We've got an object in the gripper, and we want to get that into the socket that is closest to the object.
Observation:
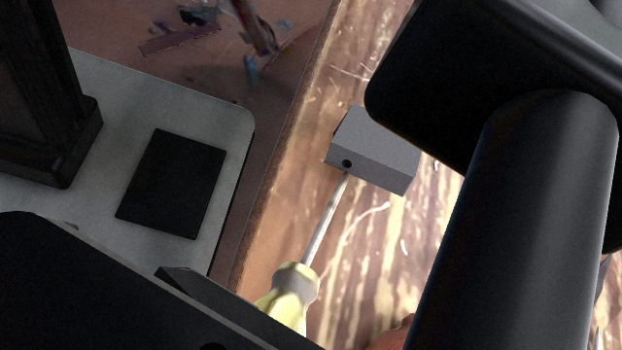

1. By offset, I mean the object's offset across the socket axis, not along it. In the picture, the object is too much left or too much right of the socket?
Too much right

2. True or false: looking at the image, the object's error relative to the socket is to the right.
True

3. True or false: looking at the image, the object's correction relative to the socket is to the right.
False

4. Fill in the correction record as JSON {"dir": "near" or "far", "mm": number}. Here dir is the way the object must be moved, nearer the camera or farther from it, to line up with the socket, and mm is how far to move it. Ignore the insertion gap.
{"dir": "near", "mm": 4}

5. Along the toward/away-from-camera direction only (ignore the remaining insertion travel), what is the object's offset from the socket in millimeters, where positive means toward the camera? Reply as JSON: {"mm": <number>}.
{"mm": -4}
